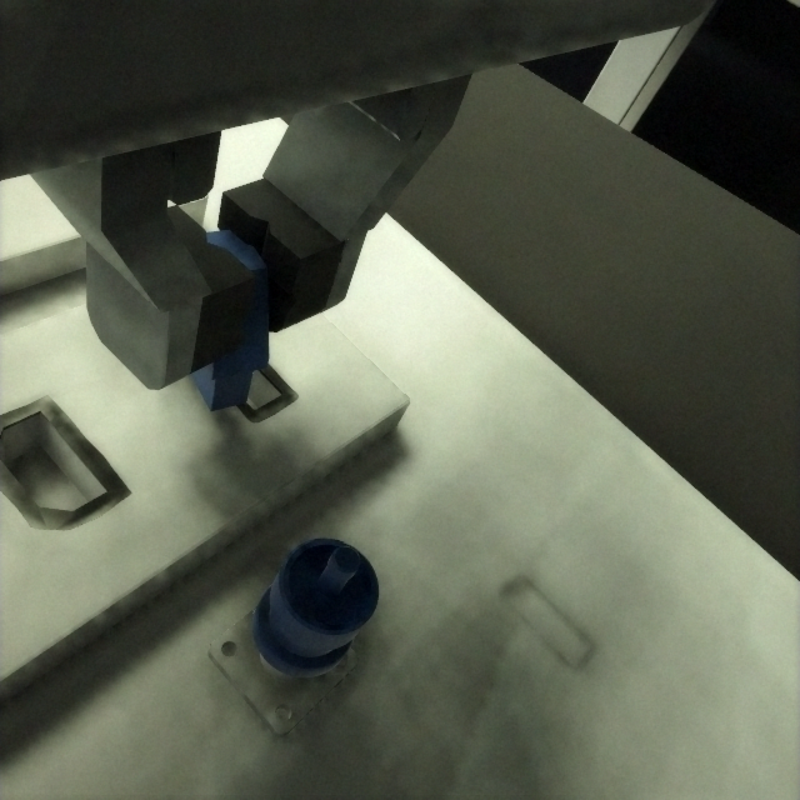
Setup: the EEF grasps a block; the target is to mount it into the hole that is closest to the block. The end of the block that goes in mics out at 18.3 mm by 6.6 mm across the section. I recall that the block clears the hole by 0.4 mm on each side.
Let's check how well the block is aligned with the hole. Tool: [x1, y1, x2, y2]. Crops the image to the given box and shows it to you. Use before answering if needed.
[70, 250, 320, 500]
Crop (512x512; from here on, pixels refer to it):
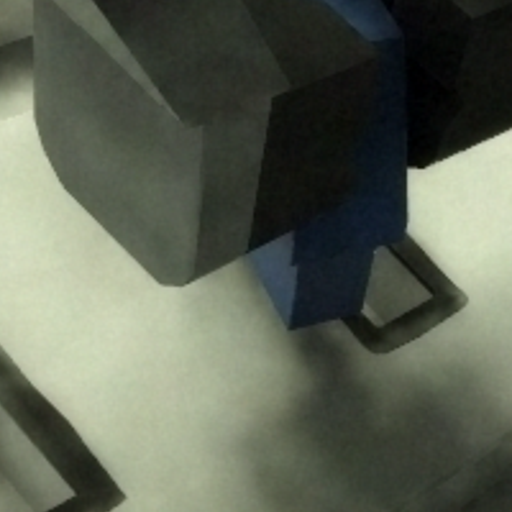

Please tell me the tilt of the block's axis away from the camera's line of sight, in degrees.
44 deg

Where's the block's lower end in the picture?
[281, 244]

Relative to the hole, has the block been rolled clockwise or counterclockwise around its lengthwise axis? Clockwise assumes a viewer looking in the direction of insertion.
Clockwise

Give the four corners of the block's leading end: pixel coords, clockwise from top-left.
[203, 178], [275, 165], [362, 313], [288, 331]

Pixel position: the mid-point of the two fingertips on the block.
[312, 155]

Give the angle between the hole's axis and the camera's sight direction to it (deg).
41 deg

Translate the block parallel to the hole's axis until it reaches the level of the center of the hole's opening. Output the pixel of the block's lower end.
[274, 273]

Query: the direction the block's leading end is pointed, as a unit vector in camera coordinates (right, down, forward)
[-0.29, 0.65, 0.70]

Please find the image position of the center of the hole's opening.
[339, 239]

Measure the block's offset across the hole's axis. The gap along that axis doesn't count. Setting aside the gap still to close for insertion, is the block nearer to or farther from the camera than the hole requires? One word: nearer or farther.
nearer

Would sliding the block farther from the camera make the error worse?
No

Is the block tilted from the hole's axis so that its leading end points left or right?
Right

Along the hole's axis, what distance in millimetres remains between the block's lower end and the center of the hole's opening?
4.0 mm

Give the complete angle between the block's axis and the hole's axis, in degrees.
4 deg

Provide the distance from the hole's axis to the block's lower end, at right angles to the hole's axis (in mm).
7.3 mm
